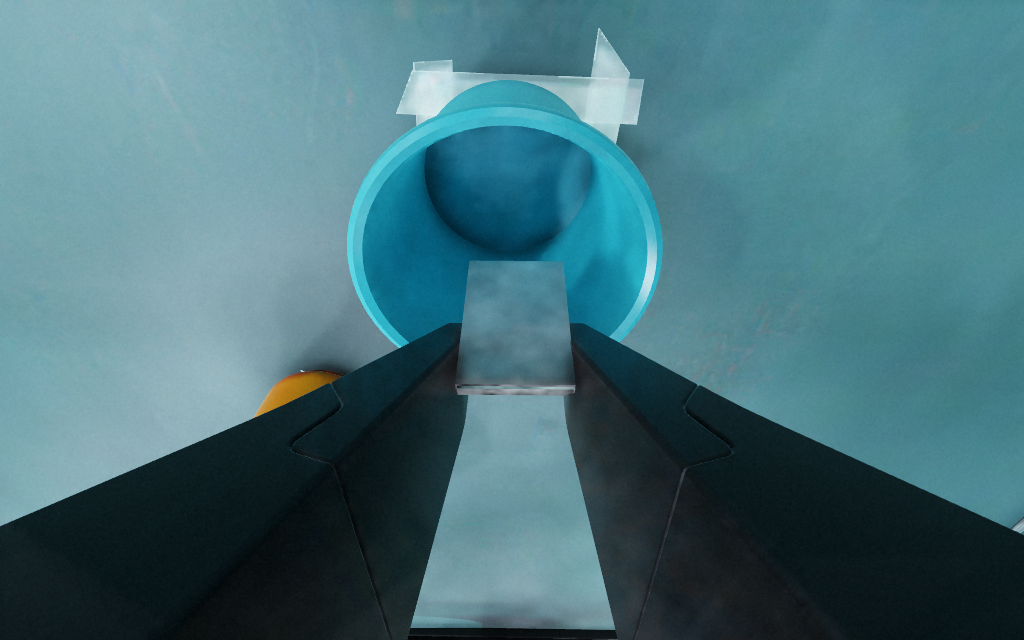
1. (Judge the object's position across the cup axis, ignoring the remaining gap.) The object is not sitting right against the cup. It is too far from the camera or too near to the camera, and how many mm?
Too far from the camera, by 5.8 mm.
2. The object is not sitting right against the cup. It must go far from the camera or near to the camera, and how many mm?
Near to the camera, by 5.8 mm.
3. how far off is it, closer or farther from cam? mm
farther, 5.8 mm
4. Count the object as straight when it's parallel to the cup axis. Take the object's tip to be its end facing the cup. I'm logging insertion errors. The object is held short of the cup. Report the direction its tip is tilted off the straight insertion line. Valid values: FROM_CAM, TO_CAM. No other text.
TO_CAM
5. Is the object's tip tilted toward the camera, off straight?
Yes.
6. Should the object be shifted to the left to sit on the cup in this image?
Yes
